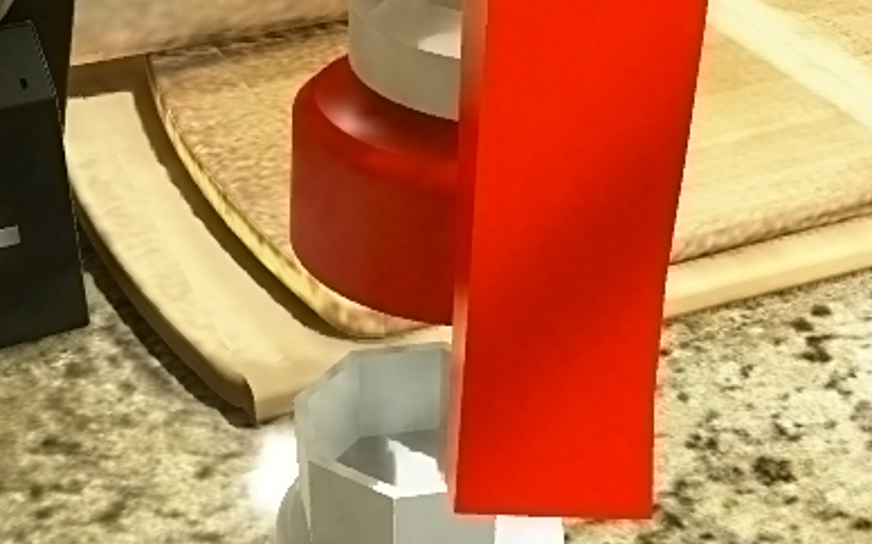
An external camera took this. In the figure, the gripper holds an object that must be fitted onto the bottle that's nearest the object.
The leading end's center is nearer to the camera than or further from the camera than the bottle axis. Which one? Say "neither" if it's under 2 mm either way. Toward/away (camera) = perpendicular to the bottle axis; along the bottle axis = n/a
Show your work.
Leading end at (455,238), bottle at (420,414)
Gap along the axis ≈ 19.7 mm
Pushed straight on, it lands at (452,396)
Its miss has a component of 18.3 px further from the camera
Scale that way ≈ 5.67 px/mm
Offset = 18.3 / 5.67 = 3.2 mm
Answer: further
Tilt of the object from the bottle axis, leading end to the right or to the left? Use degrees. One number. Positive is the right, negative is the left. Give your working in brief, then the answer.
Leading end at (455,238)
20 mm back along its center line: (473,47)
If it were straight, that would be at (460,50)
The difference has a component of 14.0 px to the right
At about 10.89 px/mm, that's 14.0 / 10.89 = 1.3 mm
Its tail end leans asin(1.3 / 20) = 4° that way, so its leading end points to the left
Answer: -4
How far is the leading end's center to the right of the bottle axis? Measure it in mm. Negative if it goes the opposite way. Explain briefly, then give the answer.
Leading end at (455,238), bottle at (420,414)
Gap along the axis ≈ 19.7 mm
Pushed straight on, it lands at (452,396)
Its miss has a component of 31.6 px to the right
Scale that way ≈ 9.35 px/mm
Offset = 31.6 / 9.35 = 3.4 mm
Answer: +3.4
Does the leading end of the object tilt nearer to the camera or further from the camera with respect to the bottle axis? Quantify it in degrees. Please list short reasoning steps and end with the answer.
Leading end at (455,238)
20 mm back along its center line: (473,47)
If it were straight, that would be at (460,50)
The difference has a component of 3.7 px further from the camera
At about 4.63 px/mm, that's 3.7 / 4.63 = 0.8 mm
Its tail end leans asin(0.8 / 20) = 2° that way, so its leading end points nearer to the camera
Answer: 2° nearer
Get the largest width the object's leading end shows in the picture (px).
331
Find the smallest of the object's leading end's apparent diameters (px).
161
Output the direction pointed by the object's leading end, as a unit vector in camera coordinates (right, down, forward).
[-0.09, 0.80, 0.59]
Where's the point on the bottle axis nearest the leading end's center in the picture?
(421,255)
